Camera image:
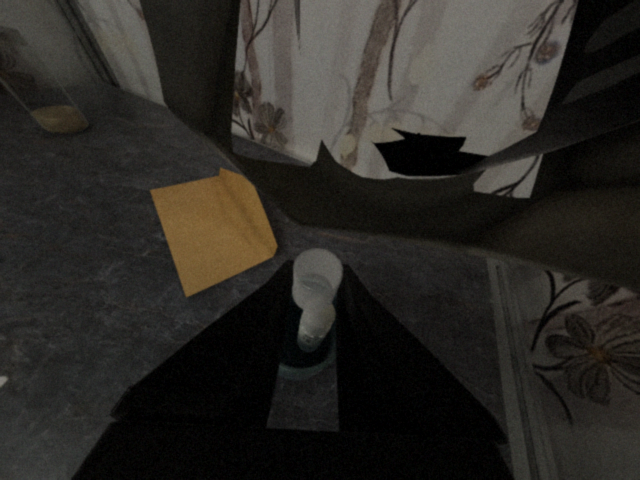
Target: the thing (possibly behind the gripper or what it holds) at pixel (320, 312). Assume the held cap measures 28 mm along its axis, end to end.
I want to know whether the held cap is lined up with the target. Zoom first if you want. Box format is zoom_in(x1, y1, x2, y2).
zoom_in(270, 220, 370, 320)
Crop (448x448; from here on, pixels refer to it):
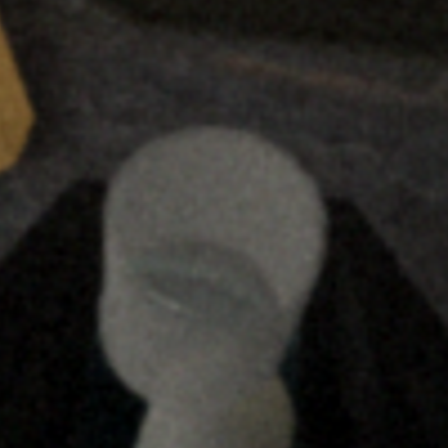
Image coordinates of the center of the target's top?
(224, 414)
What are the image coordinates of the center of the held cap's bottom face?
(194, 318)
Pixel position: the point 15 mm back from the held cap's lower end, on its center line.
(206, 267)
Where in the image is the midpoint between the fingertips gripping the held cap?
(205, 238)
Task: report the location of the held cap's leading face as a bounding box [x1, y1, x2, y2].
[99, 235, 287, 414]
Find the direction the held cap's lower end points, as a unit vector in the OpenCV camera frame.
[-0.12, 0.62, 0.77]
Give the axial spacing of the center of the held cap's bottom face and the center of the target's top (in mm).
24.1
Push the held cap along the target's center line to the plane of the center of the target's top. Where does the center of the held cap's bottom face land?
(177, 383)
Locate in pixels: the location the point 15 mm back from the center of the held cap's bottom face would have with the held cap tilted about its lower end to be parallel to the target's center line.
(208, 266)
